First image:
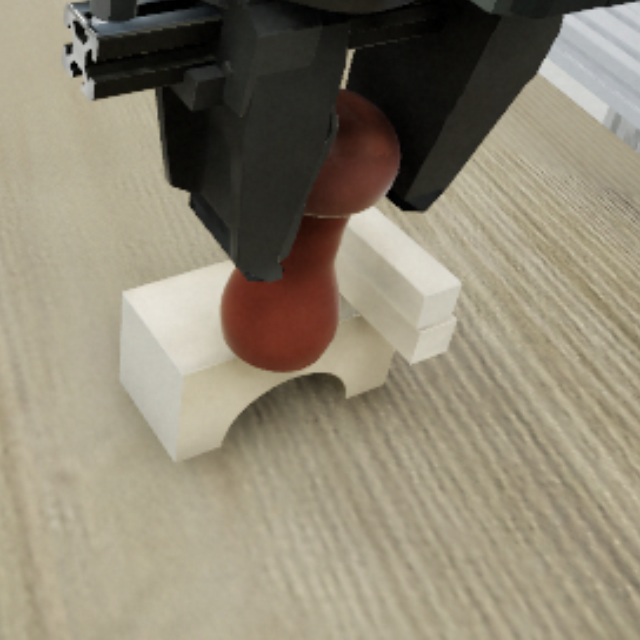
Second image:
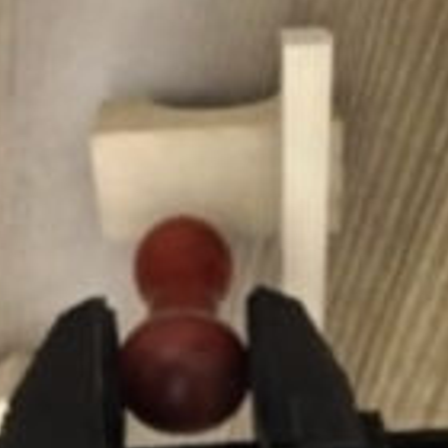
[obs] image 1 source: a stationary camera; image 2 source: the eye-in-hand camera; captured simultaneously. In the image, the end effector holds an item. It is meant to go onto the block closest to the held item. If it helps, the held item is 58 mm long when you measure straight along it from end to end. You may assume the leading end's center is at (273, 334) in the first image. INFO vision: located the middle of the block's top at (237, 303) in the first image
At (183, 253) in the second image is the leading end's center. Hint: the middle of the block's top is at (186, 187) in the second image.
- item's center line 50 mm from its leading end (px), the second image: (183, 381)
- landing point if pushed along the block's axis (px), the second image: (183, 245)

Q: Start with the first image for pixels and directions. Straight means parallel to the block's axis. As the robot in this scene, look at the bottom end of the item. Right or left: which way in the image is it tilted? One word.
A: left

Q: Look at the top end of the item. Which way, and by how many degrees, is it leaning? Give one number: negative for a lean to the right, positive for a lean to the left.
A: -3°
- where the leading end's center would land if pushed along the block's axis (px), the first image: (270, 349)
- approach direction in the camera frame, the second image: [0.02, -0.50, 0.87]

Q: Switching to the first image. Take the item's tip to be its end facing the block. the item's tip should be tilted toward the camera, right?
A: yes

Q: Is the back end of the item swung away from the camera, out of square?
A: No
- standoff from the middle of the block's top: 4.6 mm
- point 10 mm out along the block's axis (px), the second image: (185, 203)
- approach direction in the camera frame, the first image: [-0.03, 0.78, 0.63]

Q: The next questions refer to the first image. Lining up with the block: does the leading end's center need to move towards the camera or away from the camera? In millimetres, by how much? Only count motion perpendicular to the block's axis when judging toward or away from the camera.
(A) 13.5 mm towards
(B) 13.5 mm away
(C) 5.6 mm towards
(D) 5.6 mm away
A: B

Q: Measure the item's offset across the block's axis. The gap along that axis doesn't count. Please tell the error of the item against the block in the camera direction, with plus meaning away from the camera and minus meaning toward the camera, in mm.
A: -13.5 mm
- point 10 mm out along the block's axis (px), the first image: (242, 269)
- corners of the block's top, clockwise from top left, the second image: (88, 134), (277, 123), (278, 236), (102, 245)
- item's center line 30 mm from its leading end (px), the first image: (300, 226)
